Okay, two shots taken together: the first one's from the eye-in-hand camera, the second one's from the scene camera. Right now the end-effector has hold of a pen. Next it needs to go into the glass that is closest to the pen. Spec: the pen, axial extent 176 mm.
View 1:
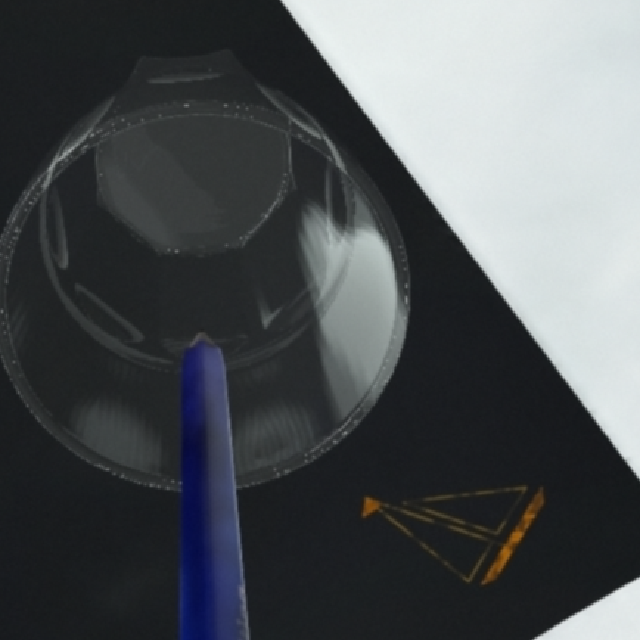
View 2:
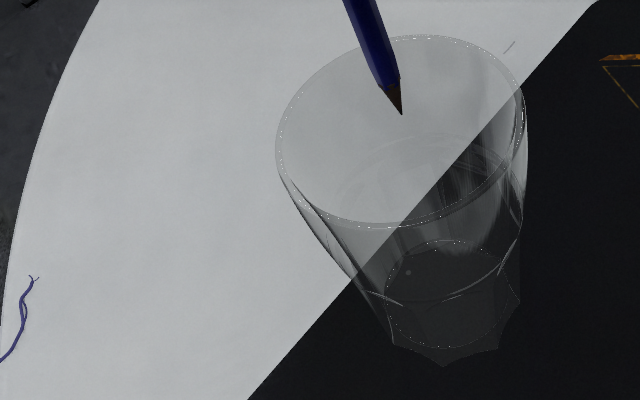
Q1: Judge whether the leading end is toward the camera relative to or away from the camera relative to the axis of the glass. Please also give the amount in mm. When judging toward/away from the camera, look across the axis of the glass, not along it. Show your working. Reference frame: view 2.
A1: View 2: leading end at (401, 114), glass at (394, 122)
View 1: leading end at (201, 330), glass at (200, 312)
Let g be the gap along the axis, d the offset away from view 2's camera, and s the offset to the right in view 2
s ≈ 2.9 mm
In view 2 it looks 1.4 mm out along the axis: 0.68 g + 0.73 d - 0.01 s = 1.4
In view 1 it looks 0.1 mm across the axis (right is positive): 1.0 d - 0.05 s = 0.1
Solving: g = 1.8 mm, d = 0.2 mm
So: Away, 0.2 mm
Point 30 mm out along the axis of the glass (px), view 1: (203, 379)
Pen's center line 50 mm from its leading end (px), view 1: (206, 442)
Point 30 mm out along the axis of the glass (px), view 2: (372, 50)
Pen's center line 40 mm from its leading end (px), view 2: (365, 17)
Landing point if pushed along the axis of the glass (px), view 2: (402, 118)
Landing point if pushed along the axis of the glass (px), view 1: (201, 326)
